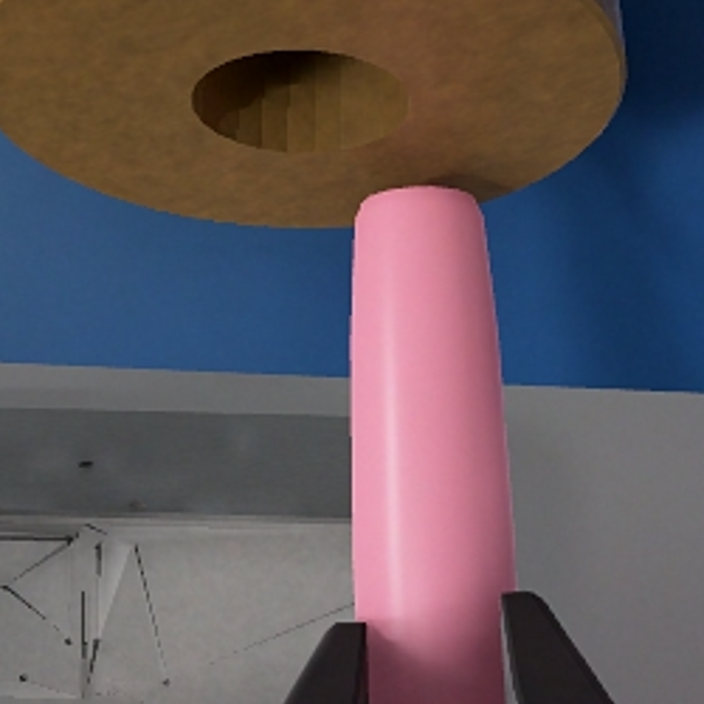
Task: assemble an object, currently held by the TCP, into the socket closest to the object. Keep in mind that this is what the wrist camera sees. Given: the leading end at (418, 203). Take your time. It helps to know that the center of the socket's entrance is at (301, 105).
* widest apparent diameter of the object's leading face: 127 px
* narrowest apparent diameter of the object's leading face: 35 px
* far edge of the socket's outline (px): (305, 153)
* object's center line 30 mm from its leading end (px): (433, 549)
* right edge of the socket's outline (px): (410, 105)
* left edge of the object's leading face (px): (354, 205)
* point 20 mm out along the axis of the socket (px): (295, 333)
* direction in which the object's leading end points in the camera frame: [-0.04, -0.93, 0.37]
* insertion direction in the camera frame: [-0.01, -0.87, 0.49]
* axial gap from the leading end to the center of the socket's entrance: 4 mm
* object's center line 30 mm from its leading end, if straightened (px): (426, 544)
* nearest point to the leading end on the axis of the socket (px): (300, 143)
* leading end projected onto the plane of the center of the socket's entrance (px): (417, 167)
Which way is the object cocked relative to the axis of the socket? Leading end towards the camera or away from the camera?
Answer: towards
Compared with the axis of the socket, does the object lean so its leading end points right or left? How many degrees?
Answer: left, 1.5°
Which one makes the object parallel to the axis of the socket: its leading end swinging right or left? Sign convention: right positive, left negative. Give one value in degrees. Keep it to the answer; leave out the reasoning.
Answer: 1.5
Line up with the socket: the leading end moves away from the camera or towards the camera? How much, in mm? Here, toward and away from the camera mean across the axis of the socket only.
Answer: towards, 12 mm
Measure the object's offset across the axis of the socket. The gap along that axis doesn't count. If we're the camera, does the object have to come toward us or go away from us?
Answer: toward us
